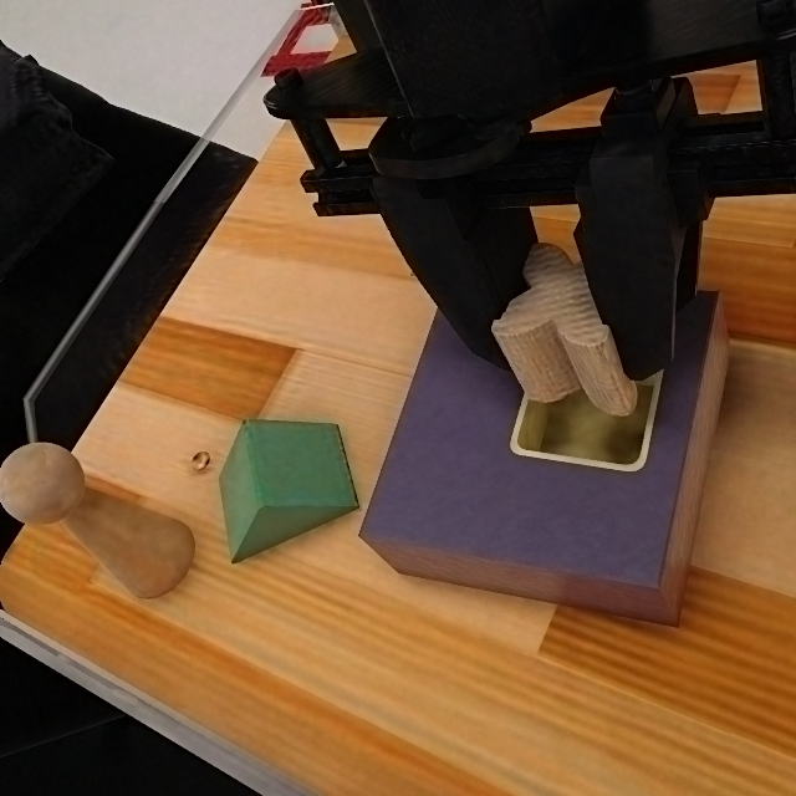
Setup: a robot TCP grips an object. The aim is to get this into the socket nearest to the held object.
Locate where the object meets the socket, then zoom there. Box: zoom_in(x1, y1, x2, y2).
zoom_in(460, 220, 790, 550)
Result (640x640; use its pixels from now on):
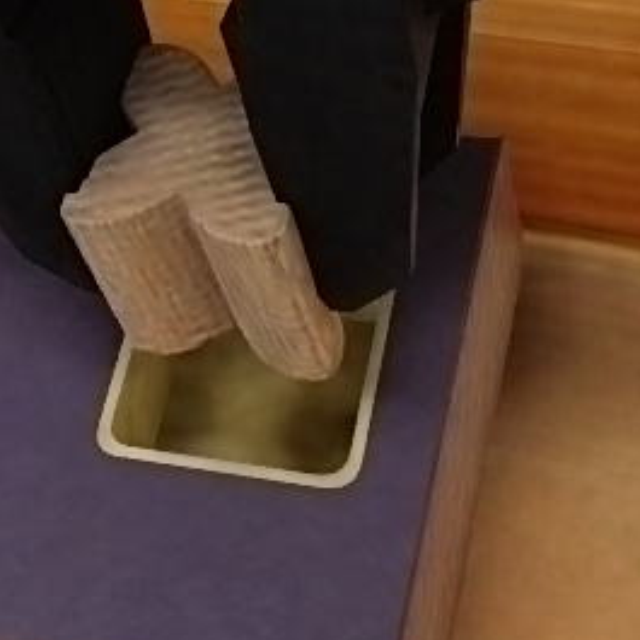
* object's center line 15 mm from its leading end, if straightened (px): (229, 201)
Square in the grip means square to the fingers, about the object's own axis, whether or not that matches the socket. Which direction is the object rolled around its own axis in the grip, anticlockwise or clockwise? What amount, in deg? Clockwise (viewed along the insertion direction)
3 degrees clockwise
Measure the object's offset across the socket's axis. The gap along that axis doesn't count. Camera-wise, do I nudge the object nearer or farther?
nearer
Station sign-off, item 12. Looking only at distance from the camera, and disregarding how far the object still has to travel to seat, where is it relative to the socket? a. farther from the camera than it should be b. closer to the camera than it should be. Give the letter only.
a
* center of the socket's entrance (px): (248, 353)
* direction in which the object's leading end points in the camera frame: [0.41, 0.56, 0.72]
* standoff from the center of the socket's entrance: 8 mm
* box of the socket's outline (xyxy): [103, 242, 394, 477]
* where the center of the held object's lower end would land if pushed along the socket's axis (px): (275, 313)
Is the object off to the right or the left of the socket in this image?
The right
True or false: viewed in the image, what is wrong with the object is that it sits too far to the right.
True
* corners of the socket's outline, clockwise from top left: (162, 242), (394, 255), (344, 477), (103, 449)
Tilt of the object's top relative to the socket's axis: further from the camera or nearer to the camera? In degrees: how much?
5 degrees further
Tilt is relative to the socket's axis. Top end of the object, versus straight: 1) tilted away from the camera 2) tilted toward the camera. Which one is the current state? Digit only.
1
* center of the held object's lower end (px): (260, 275)
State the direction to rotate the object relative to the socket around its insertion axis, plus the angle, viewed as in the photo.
counterclockwise, 5°
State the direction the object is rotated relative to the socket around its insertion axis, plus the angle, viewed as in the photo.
clockwise, 5°
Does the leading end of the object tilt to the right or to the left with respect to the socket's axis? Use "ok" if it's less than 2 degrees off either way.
ok
